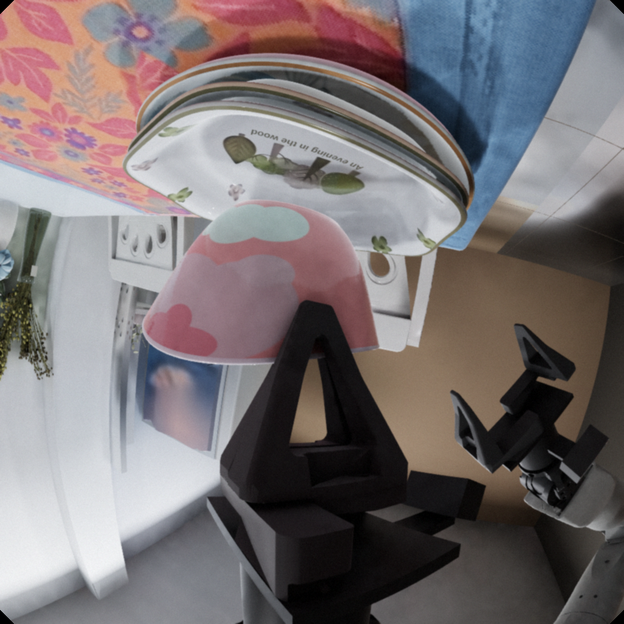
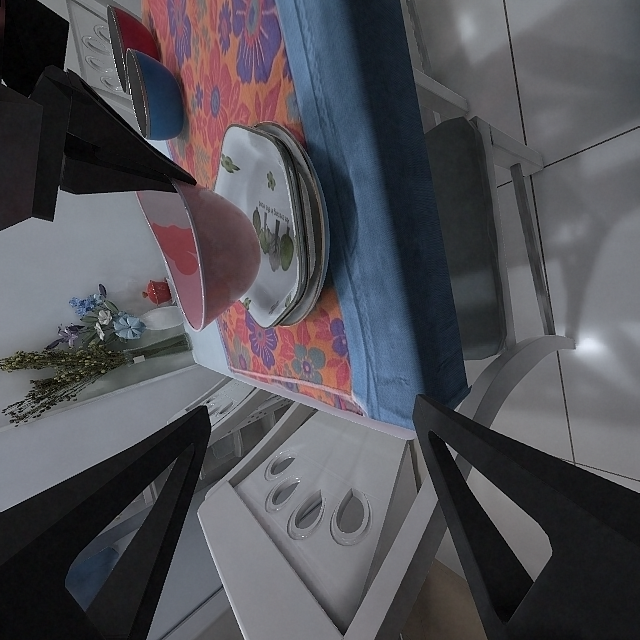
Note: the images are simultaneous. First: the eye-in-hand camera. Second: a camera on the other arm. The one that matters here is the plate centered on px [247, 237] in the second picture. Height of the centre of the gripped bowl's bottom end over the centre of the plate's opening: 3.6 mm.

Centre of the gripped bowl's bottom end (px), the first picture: (287, 219)
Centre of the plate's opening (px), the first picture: (289, 209)
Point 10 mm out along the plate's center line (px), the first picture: (285, 224)
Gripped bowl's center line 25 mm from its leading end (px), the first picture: (278, 257)
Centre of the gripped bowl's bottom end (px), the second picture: (245, 248)
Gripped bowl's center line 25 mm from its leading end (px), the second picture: (222, 250)
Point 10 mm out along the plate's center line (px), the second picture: (238, 237)
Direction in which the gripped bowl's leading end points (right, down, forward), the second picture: [0.77, -0.25, 0.59]
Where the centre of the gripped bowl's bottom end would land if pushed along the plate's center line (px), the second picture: (248, 248)
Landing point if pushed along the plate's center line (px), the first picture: (288, 214)

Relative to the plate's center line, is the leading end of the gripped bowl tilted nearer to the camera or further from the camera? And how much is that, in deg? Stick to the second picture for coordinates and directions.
1° further

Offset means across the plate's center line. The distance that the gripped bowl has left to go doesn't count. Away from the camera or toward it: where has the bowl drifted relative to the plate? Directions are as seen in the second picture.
Away from it

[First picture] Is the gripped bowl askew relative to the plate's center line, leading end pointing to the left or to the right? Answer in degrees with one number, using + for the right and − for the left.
-1

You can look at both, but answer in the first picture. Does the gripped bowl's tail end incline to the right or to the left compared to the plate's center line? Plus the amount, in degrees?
1° right
